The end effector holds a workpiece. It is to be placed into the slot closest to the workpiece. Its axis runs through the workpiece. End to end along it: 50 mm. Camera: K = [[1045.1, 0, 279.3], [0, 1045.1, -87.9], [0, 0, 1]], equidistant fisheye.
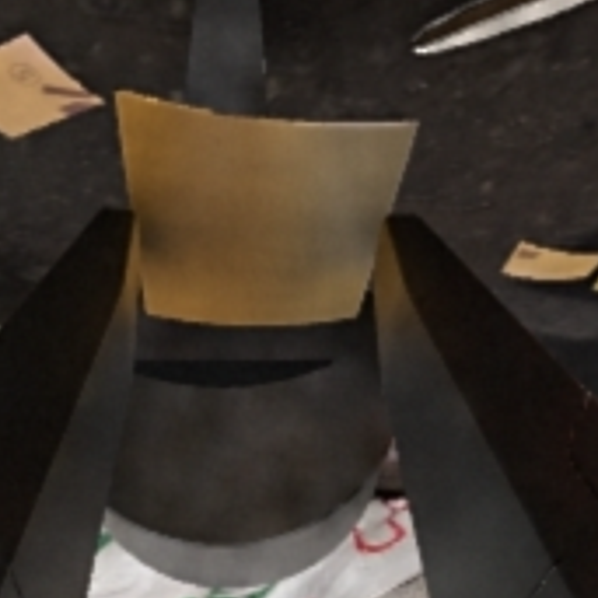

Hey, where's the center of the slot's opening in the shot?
(221, 374)
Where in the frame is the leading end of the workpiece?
(252, 321)
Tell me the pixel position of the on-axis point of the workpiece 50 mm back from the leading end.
(248, 99)
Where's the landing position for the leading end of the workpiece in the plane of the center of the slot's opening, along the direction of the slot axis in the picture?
(252, 348)
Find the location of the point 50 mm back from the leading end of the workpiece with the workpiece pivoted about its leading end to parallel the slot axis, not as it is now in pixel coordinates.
(246, 99)
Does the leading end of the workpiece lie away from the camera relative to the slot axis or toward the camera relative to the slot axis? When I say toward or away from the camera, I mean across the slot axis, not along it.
away
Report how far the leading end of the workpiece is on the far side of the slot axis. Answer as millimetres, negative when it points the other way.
4
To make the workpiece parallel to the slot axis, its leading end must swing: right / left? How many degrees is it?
0°
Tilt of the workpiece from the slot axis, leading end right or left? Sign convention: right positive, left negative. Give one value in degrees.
0
